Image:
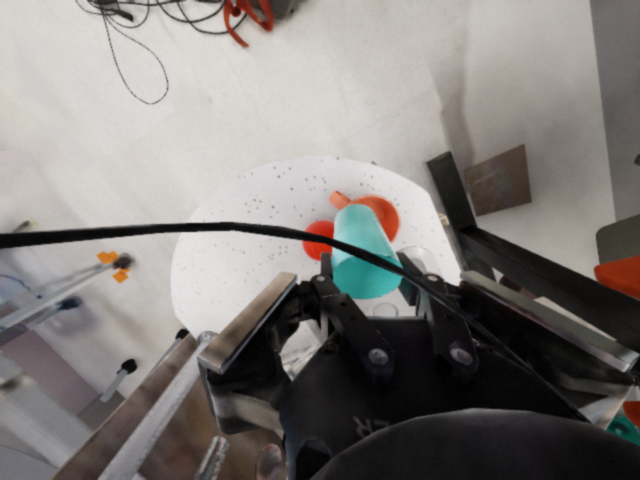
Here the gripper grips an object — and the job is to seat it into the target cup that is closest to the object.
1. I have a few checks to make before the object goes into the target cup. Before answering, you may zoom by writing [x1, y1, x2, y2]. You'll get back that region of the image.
[250, 130, 430, 310]
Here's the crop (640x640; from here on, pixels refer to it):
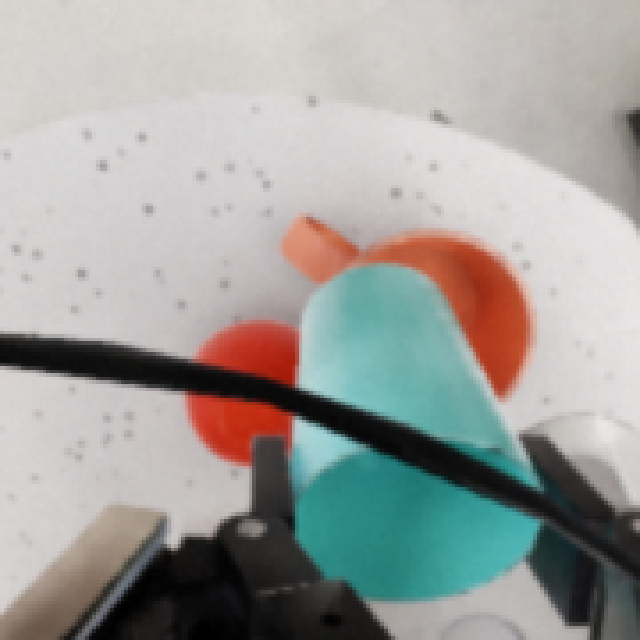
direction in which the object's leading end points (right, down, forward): [0.02, -0.65, 0.76]
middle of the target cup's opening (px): (426, 338)
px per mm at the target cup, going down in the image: 3.6
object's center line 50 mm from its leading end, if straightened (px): (387, 389)
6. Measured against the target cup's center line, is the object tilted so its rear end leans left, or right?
right
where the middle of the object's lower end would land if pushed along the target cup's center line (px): (372, 311)
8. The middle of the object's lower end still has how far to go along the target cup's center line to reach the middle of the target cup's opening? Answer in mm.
Unclear from this far: roughly 9 to 32 mm. A closer look would help.
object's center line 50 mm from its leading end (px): (401, 469)
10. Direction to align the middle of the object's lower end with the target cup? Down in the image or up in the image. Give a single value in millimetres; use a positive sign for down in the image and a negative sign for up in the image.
7
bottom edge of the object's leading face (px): (368, 380)
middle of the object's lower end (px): (375, 324)
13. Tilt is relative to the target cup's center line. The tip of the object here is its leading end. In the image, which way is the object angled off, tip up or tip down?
Tip up
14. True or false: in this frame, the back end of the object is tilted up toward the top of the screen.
False
